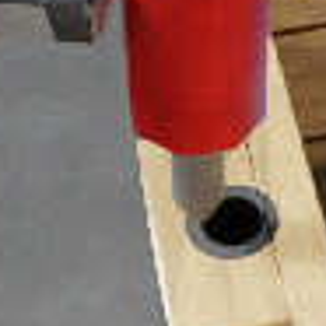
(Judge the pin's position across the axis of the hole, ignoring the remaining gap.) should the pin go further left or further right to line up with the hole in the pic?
further right
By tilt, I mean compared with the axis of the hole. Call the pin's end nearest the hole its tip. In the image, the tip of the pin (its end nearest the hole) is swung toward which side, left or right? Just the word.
left
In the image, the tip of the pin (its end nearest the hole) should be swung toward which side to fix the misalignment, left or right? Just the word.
right
